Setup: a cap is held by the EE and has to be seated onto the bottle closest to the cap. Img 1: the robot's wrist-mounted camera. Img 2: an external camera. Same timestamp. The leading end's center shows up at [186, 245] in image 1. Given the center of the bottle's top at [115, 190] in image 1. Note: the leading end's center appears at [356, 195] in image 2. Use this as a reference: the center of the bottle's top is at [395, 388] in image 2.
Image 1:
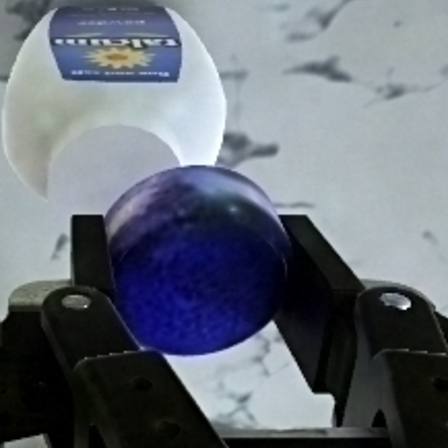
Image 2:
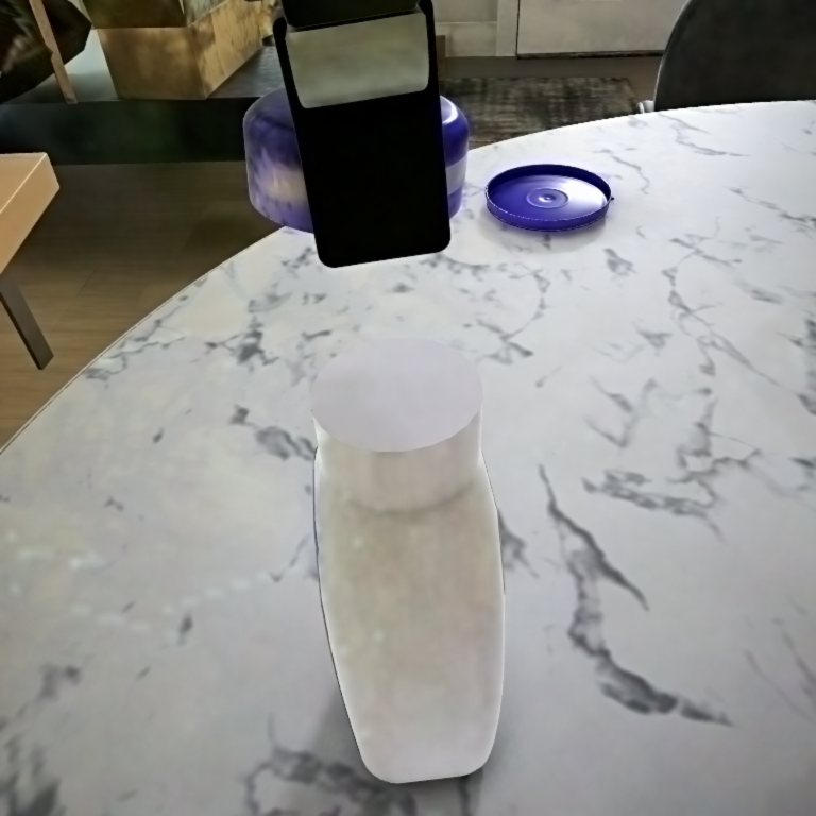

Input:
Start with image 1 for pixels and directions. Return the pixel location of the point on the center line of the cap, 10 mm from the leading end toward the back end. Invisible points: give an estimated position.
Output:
[193, 272]
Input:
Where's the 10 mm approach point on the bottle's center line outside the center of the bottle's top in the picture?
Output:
[115, 206]
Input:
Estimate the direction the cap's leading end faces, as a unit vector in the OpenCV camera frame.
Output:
[-0.01, -0.59, 0.81]
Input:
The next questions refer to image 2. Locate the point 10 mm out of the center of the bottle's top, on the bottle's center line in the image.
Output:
[392, 351]
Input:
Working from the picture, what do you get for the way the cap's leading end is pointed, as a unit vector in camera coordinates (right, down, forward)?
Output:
[-0.05, 0.79, 0.62]
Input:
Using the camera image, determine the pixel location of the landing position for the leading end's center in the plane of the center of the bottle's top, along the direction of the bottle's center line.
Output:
[373, 347]
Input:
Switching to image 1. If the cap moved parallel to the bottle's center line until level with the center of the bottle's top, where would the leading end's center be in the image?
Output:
[172, 179]
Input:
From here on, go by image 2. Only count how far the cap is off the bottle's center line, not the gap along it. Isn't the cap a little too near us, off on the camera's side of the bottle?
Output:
No
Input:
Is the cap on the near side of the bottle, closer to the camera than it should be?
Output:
No
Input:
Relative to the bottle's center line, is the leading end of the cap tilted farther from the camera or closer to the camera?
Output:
closer
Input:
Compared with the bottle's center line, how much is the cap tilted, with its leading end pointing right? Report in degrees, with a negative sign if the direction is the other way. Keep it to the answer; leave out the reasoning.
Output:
-6
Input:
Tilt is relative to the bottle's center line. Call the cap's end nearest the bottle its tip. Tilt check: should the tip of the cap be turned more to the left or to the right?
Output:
right
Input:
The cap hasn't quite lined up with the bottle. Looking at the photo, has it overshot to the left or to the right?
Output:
It has overshot to the left.
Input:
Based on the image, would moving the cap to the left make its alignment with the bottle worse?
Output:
Yes
